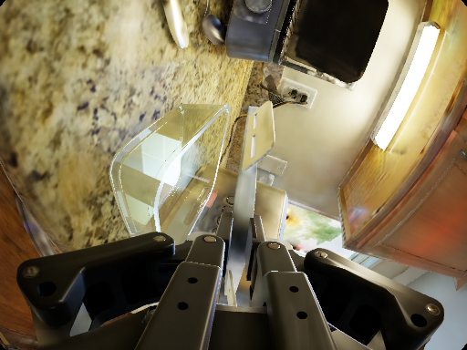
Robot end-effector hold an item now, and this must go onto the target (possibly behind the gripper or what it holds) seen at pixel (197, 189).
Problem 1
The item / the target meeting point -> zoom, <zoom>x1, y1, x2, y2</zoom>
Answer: <zoom>50, 60, 340, 350</zoom>
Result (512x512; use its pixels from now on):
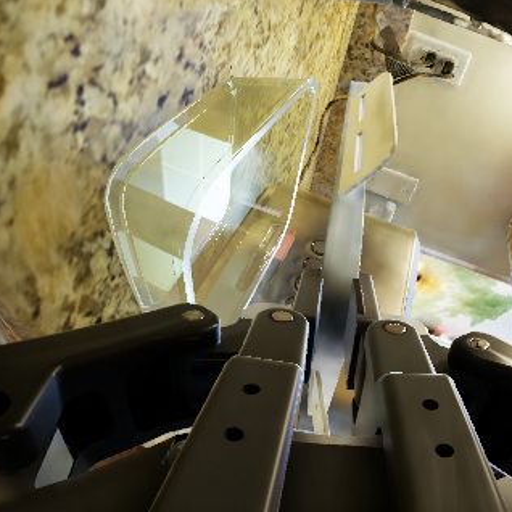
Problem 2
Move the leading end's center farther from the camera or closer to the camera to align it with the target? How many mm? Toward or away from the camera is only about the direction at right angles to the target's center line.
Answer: Unclear from this view: probably between 10.0 mm closer and 9.0 mm farther. I'd look again from closer, or from another side.
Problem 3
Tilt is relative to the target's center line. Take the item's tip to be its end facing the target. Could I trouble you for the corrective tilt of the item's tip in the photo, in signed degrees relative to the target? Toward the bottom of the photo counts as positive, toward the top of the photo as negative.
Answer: -13°
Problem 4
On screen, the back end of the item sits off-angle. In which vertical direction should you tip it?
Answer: Down
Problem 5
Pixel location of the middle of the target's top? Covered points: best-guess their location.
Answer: (259, 228)
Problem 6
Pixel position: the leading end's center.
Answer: (329, 254)
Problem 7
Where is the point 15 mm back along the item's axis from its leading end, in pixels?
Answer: (353, 257)
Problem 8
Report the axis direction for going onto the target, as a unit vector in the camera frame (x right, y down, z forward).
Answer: [-0.93, -0.35, 0.08]
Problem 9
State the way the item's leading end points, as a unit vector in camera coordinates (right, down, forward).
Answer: [-0.99, -0.12, 0.05]
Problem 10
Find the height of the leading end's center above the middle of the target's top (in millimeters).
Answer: 46.8
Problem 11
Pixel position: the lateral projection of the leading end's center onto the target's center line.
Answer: (329, 255)
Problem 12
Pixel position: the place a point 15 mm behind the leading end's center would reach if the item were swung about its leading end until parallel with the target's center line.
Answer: (352, 263)
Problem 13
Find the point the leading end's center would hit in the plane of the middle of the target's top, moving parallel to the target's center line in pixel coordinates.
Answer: (260, 227)
